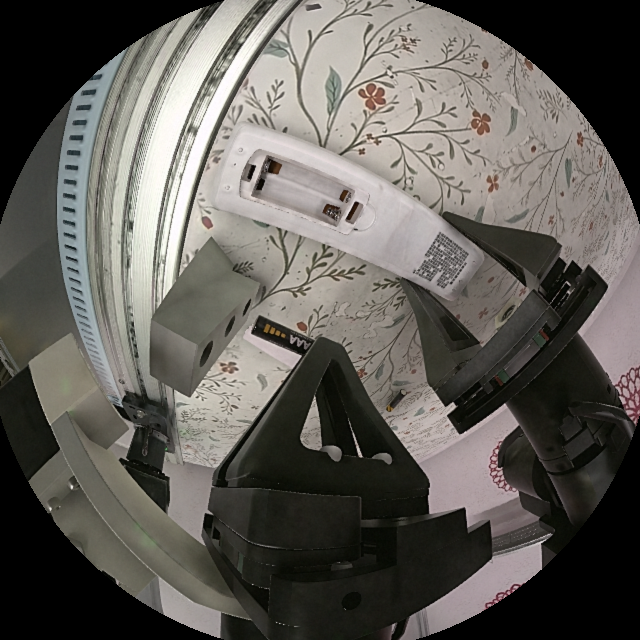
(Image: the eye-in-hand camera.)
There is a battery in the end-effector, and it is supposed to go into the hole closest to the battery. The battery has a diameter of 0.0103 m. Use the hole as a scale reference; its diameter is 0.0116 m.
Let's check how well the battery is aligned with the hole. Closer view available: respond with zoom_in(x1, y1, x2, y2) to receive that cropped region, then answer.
zoom_in(180, 260, 300, 380)
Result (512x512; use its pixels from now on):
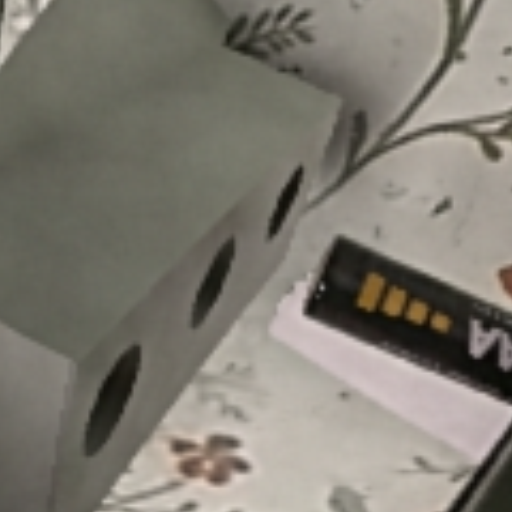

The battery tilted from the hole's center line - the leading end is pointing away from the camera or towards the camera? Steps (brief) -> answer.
If it were straight, the battery would be seen about 83° from end-on
It's seen about 94° from end-on
Its rear end leans 94 - 83 = 11° away from the camera, so its leading end points towards the camera
=> Towards
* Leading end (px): [316, 272]
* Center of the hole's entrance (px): [213, 283]
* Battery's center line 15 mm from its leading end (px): [434, 325]
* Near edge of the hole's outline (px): [203, 279]
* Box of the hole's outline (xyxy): [190, 236, 236, 329]
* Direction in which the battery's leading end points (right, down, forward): [-0.85, -0.41, -0.32]
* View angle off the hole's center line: 78 deg
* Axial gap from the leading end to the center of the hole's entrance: 10.2 mm
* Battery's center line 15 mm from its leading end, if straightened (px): [436, 327]
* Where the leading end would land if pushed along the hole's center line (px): [236, 235]
